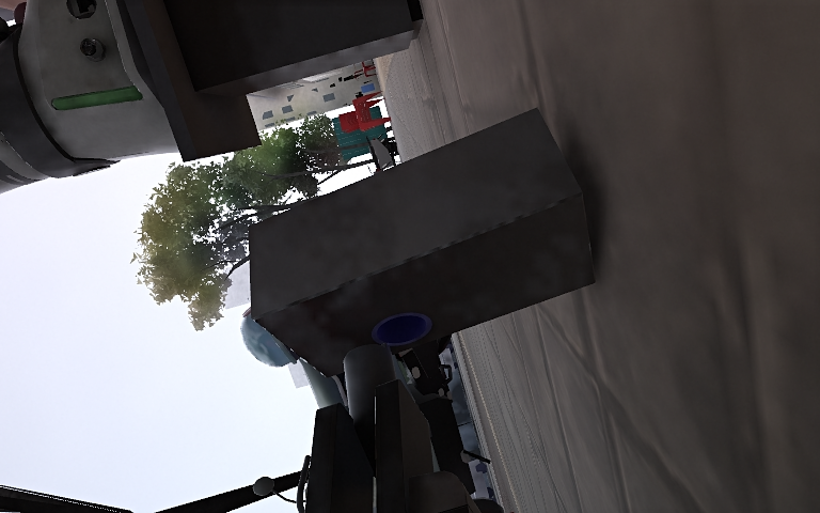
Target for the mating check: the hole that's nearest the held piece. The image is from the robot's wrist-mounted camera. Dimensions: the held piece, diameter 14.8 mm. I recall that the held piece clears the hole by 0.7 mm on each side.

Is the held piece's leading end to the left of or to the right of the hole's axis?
Left

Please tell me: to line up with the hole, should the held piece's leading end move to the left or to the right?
Right

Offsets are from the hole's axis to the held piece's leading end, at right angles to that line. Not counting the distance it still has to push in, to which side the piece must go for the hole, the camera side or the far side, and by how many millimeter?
To the far side, 4.1 mm.

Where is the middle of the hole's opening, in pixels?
(401, 329)

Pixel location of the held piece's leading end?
(367, 352)

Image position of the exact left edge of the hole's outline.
(376, 335)

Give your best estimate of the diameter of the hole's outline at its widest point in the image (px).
51 px

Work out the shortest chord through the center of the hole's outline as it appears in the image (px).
26 px

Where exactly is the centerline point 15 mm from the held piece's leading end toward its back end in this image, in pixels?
(374, 398)

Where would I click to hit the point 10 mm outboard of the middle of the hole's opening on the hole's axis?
(408, 357)

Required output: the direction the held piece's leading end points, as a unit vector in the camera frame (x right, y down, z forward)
[-0.18, -0.78, 0.60]

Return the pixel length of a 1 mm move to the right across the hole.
3.2

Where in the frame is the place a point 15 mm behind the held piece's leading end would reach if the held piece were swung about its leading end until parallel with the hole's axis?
(375, 398)

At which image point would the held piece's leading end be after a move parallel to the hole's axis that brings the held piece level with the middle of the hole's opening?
(363, 331)
